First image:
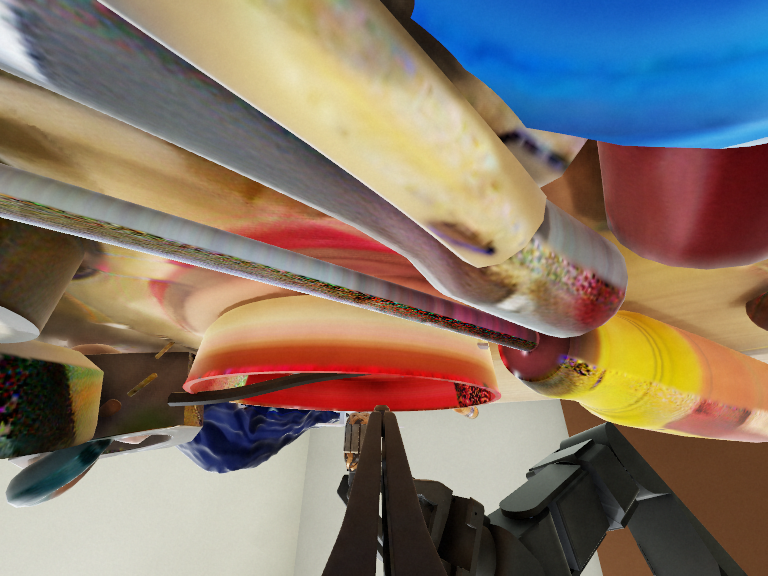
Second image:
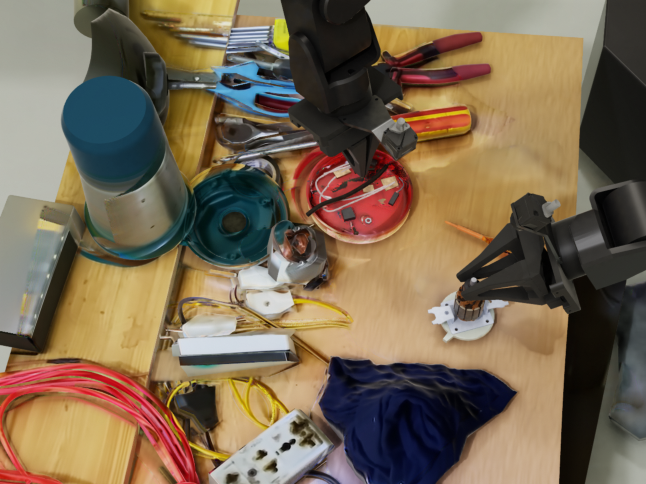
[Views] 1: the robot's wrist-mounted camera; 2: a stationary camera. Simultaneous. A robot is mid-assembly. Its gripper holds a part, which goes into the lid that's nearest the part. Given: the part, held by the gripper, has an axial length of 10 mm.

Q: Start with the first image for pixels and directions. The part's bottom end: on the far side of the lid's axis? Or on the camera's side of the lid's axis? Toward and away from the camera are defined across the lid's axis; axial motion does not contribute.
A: Camera's side
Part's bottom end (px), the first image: [381, 405]
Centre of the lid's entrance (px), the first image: [349, 399]
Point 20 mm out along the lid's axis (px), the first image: [346, 458]
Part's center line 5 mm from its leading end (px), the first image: [381, 420]
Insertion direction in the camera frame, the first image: [0.01, -0.89, 0.46]
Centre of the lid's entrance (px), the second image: [359, 191]
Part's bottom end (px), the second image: [362, 177]
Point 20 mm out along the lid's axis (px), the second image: [360, 180]
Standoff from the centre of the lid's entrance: 3.0 mm
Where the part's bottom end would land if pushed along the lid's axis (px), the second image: [362, 178]
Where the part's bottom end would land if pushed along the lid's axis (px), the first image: [381, 396]
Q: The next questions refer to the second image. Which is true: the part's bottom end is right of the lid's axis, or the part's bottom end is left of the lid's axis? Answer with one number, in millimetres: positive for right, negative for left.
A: +2.0
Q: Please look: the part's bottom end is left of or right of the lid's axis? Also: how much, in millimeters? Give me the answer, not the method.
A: 2.0 mm right
